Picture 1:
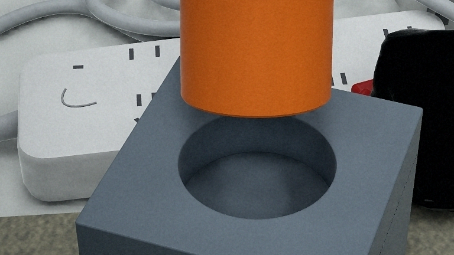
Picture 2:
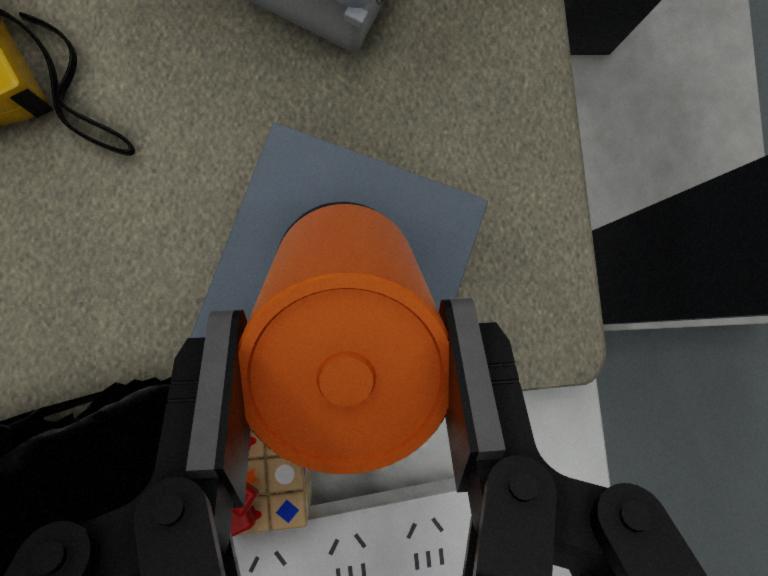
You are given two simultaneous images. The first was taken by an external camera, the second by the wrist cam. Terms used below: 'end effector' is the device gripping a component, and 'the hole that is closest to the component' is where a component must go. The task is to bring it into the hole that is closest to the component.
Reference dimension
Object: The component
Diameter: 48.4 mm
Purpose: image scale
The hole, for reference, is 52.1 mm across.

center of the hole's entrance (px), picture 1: (257, 162)
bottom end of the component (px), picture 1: (255, 95)
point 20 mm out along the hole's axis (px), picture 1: (257, 117)
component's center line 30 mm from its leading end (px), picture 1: (256, 4)
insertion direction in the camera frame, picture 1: [0.01, 0.75, 0.66]
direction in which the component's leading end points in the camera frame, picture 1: [0.00, 0.95, 0.31]
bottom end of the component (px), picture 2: (345, 273)
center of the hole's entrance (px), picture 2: (343, 268)
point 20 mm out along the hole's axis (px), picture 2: (343, 261)
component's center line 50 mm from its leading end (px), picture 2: (345, 327)
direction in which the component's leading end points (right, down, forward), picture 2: [-0.07, -0.31, 0.95]
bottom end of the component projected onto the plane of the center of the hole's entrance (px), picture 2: (344, 280)
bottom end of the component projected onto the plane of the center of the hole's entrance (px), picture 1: (255, 152)

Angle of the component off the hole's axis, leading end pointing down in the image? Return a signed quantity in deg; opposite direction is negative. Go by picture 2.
-23

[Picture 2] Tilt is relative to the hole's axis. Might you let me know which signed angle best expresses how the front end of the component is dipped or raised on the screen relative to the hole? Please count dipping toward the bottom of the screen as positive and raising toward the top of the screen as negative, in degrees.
-23°

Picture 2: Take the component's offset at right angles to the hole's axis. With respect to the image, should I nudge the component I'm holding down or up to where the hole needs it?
up

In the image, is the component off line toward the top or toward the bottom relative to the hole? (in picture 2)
Toward the bottom

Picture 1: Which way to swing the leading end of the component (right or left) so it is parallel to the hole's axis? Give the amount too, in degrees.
0 deg
